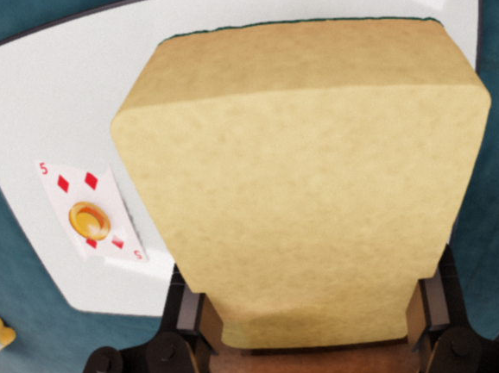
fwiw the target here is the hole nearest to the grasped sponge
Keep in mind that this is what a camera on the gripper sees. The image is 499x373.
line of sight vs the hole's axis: 36°
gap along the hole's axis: 5.2 mm
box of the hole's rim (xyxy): [240, 284, 425, 356]
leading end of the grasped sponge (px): (316,313)
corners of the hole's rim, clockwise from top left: (245,297), (408,284), (425,340), (240,356)
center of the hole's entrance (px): (331,320)
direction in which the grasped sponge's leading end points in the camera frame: [0.12, 0.68, 0.73]
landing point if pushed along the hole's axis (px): (317,320)
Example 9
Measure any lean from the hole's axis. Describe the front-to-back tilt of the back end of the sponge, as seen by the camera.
Leaning toward the camera
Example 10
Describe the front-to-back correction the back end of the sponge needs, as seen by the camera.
Leaning away from the camera
